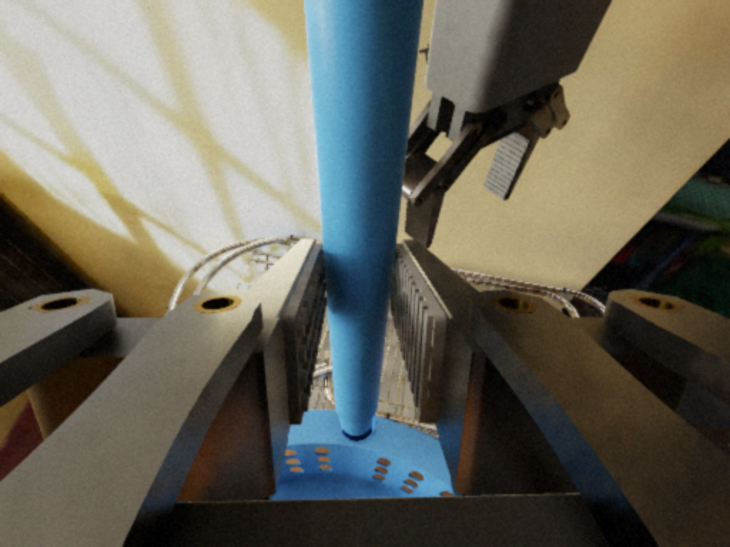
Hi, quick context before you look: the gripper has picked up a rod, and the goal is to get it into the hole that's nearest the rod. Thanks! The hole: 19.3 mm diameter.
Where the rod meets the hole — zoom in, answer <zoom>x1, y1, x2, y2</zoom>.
<zoom>300, 350, 450, 500</zoom>
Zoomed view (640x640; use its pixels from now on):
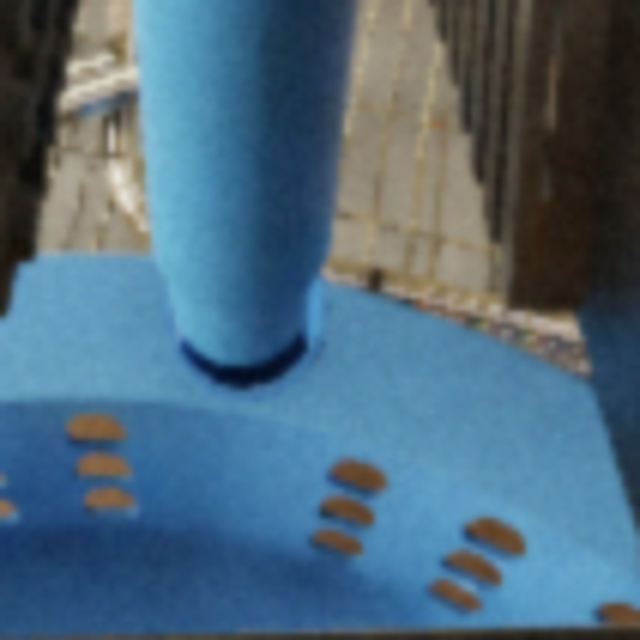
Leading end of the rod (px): [240, 296]
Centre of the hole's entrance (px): [246, 308]
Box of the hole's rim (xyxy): [174, 234, 317, 388]
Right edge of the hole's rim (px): [318, 309]
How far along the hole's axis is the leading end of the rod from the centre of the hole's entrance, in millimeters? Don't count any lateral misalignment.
Hard to tell when looking along the axis: roughly 2 to 24 mm. A look from the side would help.
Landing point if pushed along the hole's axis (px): [240, 330]
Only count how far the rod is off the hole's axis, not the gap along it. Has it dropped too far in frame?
Yes
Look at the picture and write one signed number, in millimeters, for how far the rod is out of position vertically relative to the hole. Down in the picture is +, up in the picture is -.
+2.7 mm
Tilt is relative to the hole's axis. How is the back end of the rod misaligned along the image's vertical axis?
Tilted up
